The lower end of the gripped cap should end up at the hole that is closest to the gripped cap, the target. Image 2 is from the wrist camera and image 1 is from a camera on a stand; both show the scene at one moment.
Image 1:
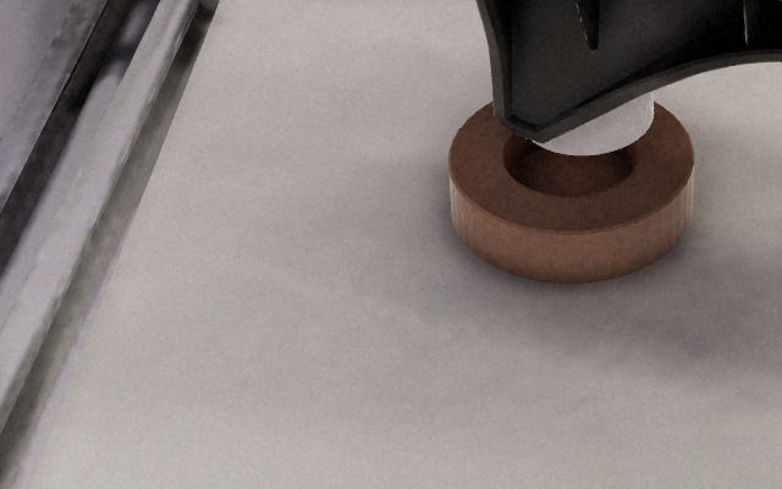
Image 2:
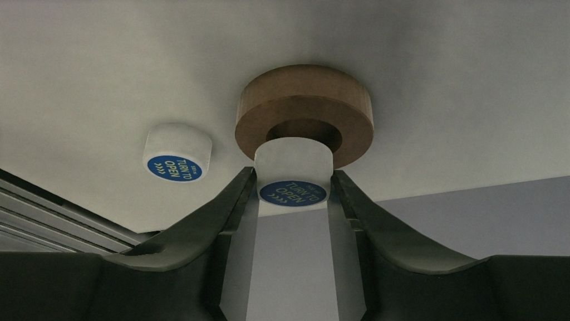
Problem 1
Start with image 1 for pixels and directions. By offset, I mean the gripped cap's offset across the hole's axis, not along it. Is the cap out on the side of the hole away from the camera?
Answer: Yes

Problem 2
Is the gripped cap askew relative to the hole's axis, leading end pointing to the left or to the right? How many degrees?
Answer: 2° right

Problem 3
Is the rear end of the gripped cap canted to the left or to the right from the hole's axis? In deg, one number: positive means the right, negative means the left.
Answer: -2
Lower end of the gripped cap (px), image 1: [587, 116]
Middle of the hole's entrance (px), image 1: [570, 153]
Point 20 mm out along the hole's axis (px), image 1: [569, 82]
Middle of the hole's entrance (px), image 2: [303, 141]
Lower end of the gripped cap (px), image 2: [293, 156]
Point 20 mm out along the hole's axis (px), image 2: [303, 185]
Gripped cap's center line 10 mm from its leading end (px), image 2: [293, 180]
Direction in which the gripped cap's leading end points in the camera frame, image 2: [0.03, -0.89, 0.46]
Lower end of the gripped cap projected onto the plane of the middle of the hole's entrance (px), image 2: [294, 138]
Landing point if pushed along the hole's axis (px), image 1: [587, 146]
